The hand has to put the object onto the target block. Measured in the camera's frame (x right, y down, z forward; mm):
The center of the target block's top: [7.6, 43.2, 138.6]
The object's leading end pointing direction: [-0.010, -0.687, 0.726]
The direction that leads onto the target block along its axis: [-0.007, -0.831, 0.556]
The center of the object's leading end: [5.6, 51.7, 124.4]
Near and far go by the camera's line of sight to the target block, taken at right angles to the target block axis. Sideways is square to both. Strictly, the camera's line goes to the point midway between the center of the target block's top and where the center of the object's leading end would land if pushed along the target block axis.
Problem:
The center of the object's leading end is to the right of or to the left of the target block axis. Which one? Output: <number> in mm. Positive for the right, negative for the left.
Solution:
-1.7

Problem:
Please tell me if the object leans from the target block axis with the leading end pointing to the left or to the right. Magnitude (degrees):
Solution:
1° left

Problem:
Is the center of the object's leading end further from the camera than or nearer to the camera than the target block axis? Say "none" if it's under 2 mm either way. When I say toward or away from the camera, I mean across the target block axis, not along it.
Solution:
Nearer

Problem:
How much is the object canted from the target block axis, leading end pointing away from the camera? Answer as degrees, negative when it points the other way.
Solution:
13
